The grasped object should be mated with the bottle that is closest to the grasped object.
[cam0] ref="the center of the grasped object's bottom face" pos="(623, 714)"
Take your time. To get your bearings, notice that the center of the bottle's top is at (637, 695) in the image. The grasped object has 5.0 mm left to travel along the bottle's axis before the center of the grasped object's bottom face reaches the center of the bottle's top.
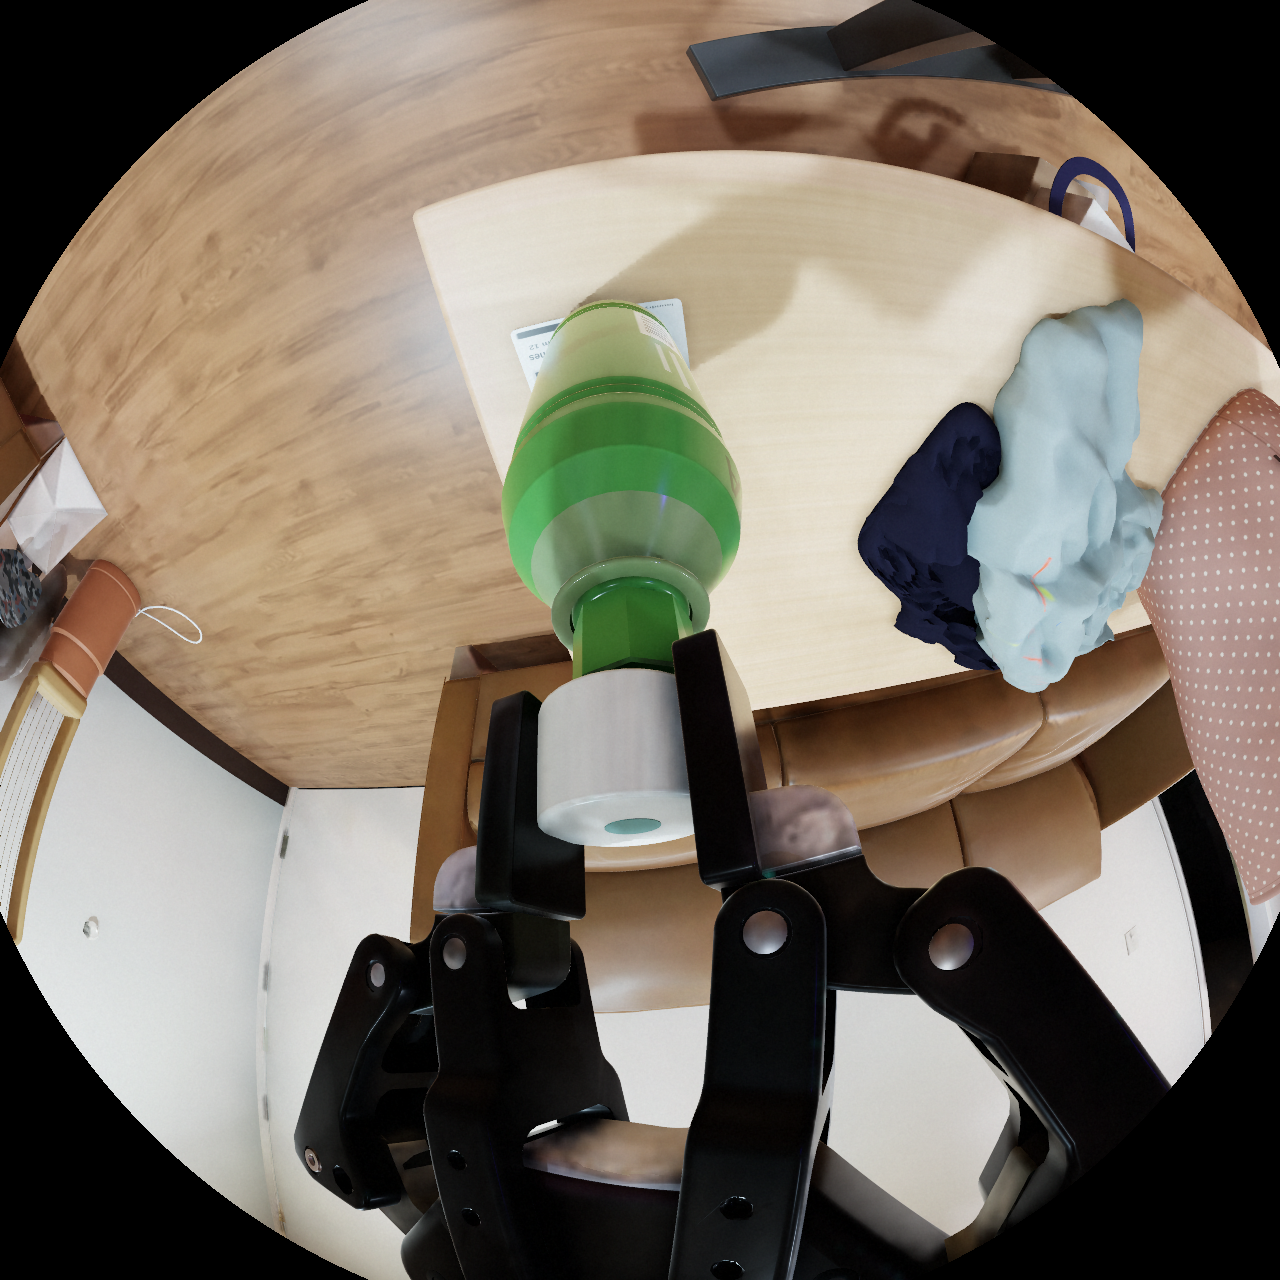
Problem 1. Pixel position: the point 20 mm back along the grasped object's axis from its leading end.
(632, 822)
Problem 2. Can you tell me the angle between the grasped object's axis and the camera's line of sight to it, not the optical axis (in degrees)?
61.2 deg
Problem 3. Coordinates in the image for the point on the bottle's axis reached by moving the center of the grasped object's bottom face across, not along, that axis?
(639, 719)
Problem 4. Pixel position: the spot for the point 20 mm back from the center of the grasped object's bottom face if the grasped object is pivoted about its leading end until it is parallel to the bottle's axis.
(630, 822)
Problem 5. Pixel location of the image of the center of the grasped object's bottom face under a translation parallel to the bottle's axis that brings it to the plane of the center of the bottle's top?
(622, 690)
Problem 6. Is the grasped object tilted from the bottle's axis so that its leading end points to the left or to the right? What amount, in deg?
Left, 0.8 deg
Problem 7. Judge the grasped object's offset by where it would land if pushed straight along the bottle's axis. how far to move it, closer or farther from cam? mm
farther, 2.2 mm
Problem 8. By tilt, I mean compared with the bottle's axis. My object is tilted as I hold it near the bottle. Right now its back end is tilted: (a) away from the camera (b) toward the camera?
a
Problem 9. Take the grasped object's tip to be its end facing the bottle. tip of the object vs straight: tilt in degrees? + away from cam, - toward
-1.7°
